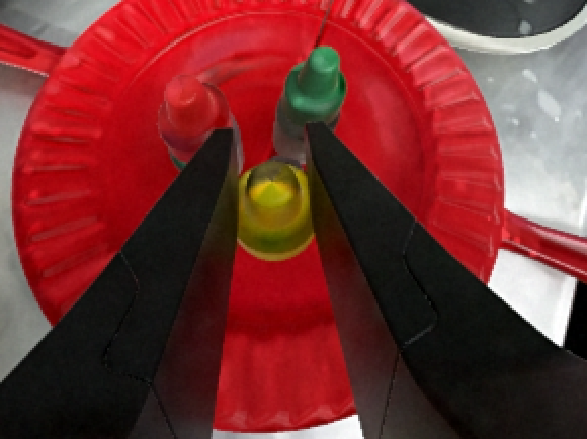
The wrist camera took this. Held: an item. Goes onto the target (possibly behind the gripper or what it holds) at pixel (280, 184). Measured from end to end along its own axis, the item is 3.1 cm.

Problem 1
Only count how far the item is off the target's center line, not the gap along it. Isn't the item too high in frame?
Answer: No
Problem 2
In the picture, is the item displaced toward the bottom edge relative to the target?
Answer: Yes
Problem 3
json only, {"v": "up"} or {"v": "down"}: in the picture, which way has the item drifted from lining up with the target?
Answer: {"v": "down"}
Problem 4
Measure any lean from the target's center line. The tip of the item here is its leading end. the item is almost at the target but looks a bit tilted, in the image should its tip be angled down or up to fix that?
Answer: its tip should be angled up.
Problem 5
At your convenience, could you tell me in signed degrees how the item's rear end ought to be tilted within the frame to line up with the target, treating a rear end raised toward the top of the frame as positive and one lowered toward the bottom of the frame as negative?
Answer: -2°
